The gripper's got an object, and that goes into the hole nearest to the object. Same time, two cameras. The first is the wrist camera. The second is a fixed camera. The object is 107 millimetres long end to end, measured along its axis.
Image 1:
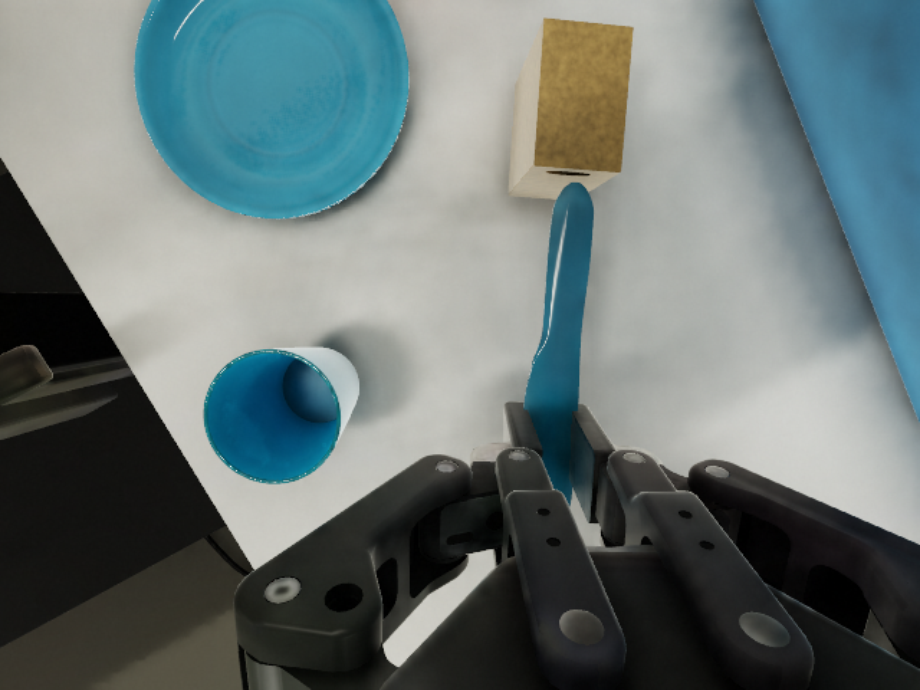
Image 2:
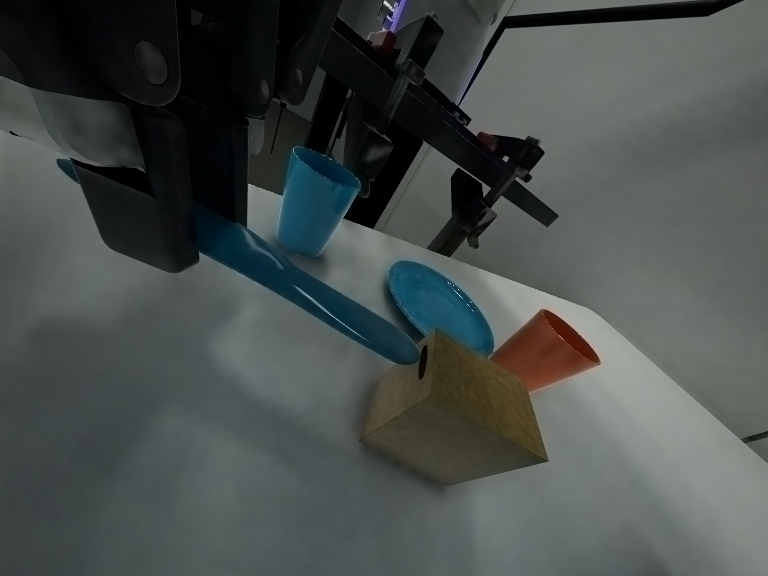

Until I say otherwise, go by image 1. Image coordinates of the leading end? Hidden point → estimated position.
(575, 183)
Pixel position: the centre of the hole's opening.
(568, 173)
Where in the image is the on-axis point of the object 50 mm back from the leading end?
(561, 346)
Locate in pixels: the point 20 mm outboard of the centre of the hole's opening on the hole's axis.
(563, 239)
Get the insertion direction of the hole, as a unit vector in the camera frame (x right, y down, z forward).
[0.06, -0.99, -0.09]
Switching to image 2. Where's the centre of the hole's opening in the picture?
(423, 361)
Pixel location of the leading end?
(418, 357)
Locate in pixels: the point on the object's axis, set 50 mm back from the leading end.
(276, 273)
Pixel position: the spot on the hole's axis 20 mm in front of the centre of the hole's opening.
(371, 331)
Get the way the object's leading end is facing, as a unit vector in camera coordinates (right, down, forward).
[0.84, 0.52, 0.11]
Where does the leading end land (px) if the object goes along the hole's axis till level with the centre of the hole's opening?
(427, 362)
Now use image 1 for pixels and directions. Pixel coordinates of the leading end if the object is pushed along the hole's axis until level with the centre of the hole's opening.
(576, 172)
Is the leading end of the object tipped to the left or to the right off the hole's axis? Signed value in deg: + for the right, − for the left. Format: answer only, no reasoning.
0
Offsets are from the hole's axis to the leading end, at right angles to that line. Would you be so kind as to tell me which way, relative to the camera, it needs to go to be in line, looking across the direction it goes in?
Away from the camera
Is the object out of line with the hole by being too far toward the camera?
Yes
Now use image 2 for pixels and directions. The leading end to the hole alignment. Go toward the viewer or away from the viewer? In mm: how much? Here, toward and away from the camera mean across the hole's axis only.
Away, 3.1 mm
